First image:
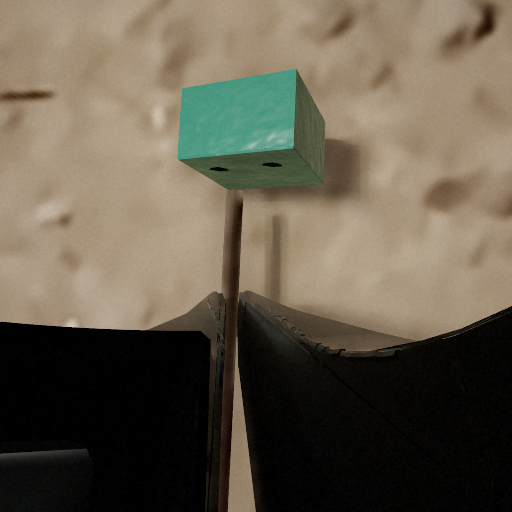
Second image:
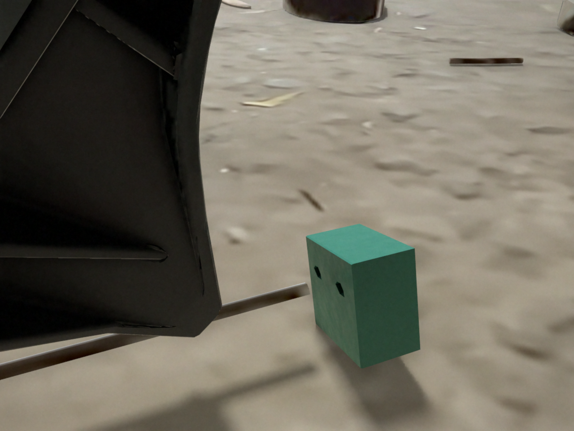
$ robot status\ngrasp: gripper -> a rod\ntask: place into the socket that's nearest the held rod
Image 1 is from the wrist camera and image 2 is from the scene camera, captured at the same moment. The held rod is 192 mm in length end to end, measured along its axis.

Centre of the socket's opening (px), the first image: (218, 169)
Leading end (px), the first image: (235, 190)
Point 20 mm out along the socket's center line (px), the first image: (214, 241)
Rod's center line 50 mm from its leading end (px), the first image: (225, 376)
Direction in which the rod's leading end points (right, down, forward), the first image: [0.05, -0.99, 0.10]
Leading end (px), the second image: (307, 288)
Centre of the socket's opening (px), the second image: (317, 271)
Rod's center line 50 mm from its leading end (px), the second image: (136, 334)
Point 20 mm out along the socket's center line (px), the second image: (256, 287)
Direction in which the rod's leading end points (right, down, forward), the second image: [0.93, -0.20, 0.30]
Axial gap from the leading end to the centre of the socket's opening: 5.5 mm
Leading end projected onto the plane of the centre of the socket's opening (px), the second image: (324, 283)
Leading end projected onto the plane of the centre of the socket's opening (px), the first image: (236, 170)
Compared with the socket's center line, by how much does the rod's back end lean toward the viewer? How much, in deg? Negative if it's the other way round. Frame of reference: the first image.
-0.6
